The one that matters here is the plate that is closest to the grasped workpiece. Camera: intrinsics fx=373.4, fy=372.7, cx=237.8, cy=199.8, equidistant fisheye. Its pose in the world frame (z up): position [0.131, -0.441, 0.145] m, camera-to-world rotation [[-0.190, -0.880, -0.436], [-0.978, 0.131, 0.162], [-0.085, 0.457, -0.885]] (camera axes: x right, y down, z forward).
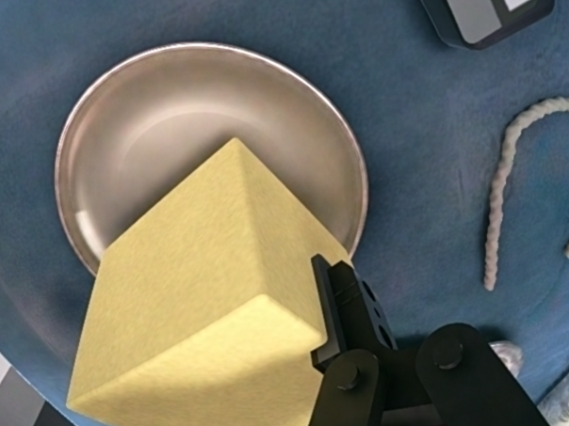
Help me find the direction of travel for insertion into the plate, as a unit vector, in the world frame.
[0.00, 0.00, -1.00]
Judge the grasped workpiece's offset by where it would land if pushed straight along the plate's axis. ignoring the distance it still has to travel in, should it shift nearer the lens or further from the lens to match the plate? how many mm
nearer the lens, 5.8 mm
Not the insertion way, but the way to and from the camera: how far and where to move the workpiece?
5.8 mm closer to the camera
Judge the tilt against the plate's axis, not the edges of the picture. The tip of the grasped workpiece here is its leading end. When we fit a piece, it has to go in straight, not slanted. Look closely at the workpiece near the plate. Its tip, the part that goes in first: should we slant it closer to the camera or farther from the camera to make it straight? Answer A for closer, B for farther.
B
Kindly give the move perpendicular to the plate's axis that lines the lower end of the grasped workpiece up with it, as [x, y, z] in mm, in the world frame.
[11.3, 10.3, 0.0]
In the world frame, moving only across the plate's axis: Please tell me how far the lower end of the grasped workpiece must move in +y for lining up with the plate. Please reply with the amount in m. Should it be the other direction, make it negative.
0.0103
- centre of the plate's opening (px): (200, 216)
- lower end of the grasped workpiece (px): (227, 252)
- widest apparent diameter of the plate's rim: 307 px
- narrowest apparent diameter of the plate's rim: 274 px
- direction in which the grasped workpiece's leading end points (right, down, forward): [-0.08, -0.55, 0.83]
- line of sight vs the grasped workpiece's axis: 42°
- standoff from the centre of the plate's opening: 0.0111 m
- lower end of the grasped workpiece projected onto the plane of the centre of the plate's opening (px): (230, 236)
